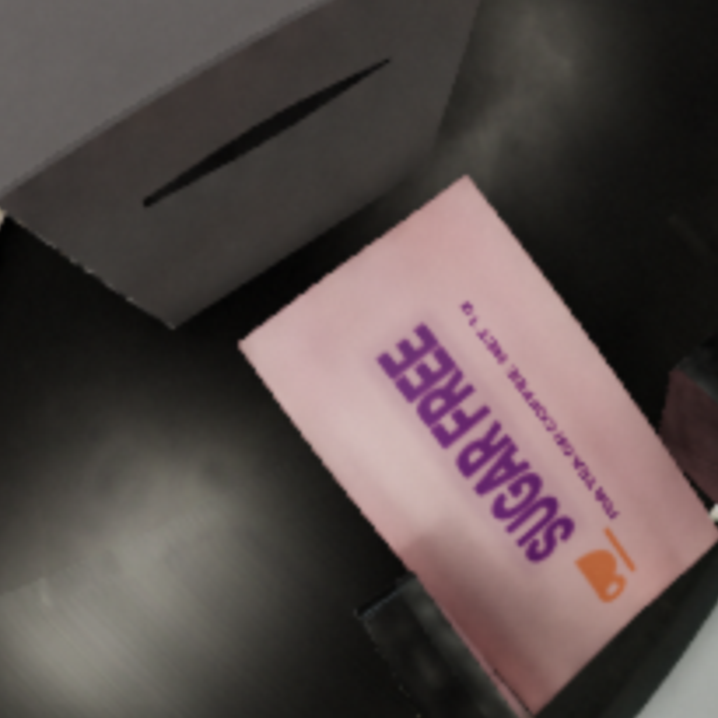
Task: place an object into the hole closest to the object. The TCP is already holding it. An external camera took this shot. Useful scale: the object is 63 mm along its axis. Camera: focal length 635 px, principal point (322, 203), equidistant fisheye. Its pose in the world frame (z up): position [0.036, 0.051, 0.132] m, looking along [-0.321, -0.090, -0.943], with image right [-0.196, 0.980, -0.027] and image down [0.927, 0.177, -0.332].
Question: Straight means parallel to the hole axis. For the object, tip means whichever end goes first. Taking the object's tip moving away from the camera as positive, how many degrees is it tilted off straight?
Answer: -6°

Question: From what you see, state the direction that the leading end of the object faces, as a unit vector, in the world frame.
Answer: [-0.68, -0.73, 0.10]

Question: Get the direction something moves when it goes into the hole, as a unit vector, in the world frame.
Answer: [-0.70, -0.71, 0.00]

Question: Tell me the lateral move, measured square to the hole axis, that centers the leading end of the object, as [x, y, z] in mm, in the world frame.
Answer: [-0.5, 0.5, 0.1]

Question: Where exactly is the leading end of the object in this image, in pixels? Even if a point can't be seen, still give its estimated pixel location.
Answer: (355, 254)

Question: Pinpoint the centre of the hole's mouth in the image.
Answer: (271, 127)

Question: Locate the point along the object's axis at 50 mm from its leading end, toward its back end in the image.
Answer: (587, 566)

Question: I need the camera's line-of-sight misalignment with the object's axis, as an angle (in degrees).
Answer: 84°

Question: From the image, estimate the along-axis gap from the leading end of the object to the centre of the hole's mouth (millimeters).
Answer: 20 mm

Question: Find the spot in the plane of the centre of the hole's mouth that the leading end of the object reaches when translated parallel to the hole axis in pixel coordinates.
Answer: (267, 130)

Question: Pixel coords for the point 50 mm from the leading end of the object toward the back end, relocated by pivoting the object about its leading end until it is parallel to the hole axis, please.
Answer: (592, 584)
